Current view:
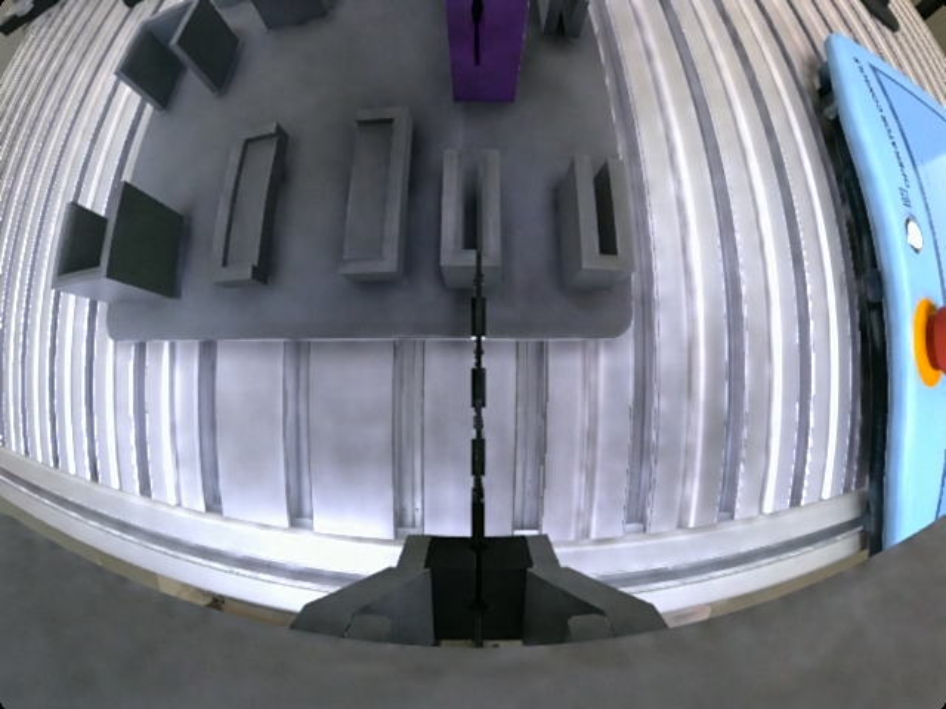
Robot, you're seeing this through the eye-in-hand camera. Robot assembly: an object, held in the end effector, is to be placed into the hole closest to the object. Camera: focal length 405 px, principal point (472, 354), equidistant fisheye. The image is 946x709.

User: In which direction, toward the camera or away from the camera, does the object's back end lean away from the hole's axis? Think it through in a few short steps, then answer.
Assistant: Leading end at (478, 266)
50 mm back along its center line: (479, 485)
If it were straight, that would be at (478, 487)
The difference has a component of 1.8 px away from the camera
At about 1.18 px/mm, that's 1.8 / 1.18 = 1.5 mm
Its back end leans asin(1.5 / 50) = 2° that way, so its leading end points toward the camera
=> Away
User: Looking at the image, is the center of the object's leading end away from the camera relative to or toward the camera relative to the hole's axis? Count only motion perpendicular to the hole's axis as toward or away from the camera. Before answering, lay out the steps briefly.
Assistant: Leading end at (478, 266), hole at (477, 33)
Gap along the axis ≈ 72.9 mm
Pushed straight in, it lands at (476, 39)
Its miss has a component of 6.2 px away from the camera
Scale that way ≈ 2.28 px/mm
Offset = 6.2 / 2.28 = 2.7 mm
=> Away
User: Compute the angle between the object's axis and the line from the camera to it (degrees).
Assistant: 77
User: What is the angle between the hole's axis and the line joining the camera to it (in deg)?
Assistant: 42
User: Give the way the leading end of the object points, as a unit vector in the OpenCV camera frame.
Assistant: [-0.01, -1.00, 0.02]
